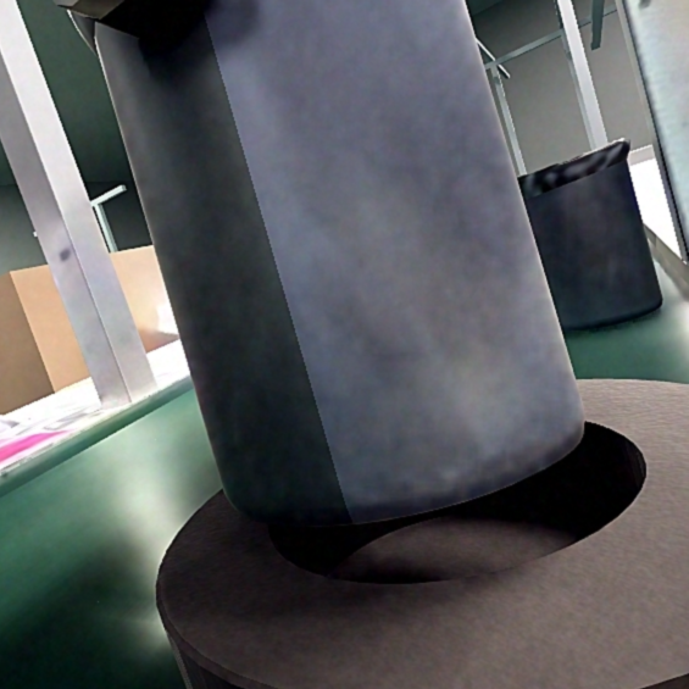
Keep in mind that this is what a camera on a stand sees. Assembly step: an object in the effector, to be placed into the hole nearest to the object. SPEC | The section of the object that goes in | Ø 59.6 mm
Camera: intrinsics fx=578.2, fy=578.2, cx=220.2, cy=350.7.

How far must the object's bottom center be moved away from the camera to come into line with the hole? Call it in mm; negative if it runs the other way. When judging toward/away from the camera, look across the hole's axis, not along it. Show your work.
Bottom at (395, 465), hole at (434, 481)
Gap along the axis ≈ 6.1 mm
Pushed straight in, it lands at (405, 497)
Its miss has a component of 9.6 px nearer to the camera
Scale that way ≈ 2.38 px/mm
Offset = 9.6 / 2.38 = 4.0 mm
Answer: 4.0
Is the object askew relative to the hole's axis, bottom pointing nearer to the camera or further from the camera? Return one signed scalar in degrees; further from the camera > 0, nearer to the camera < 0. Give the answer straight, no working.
-7
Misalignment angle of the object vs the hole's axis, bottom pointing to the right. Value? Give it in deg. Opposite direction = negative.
-1
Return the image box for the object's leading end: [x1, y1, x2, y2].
[234, 416, 585, 534]
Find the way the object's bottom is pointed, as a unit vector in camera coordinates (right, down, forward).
[0.28, 0.96, -0.01]
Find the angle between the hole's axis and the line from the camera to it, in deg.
67
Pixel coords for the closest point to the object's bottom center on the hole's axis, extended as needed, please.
(425, 449)
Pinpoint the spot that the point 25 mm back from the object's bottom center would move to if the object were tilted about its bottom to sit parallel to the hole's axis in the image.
(352, 329)
